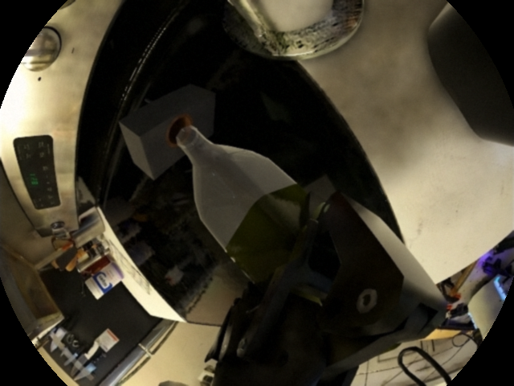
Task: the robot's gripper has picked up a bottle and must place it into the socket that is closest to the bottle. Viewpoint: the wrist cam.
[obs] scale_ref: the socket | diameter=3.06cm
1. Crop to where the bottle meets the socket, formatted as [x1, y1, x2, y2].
[110, 60, 260, 210]
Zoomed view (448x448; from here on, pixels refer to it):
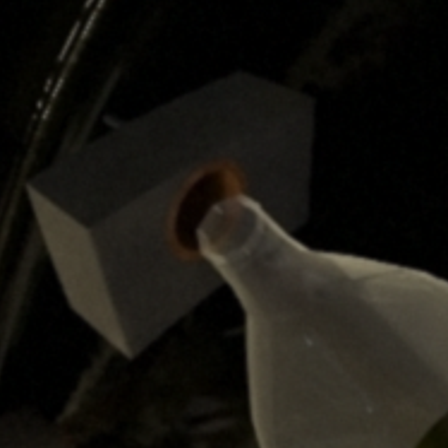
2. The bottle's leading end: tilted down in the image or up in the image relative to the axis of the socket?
up
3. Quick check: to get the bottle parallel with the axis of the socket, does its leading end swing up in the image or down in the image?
down
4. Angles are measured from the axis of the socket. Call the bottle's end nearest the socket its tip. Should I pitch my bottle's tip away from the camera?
No.
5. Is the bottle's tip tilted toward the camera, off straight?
No.
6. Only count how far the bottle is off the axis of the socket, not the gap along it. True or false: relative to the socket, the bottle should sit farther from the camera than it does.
False
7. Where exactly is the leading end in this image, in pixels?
(229, 227)
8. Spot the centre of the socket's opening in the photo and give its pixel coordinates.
(208, 211)
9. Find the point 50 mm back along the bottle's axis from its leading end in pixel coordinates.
(308, 312)
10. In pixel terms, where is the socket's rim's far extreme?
(230, 224)
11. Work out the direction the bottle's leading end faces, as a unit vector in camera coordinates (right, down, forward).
[-0.67, -0.66, 0.34]
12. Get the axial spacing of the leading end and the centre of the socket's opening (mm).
9.3 mm
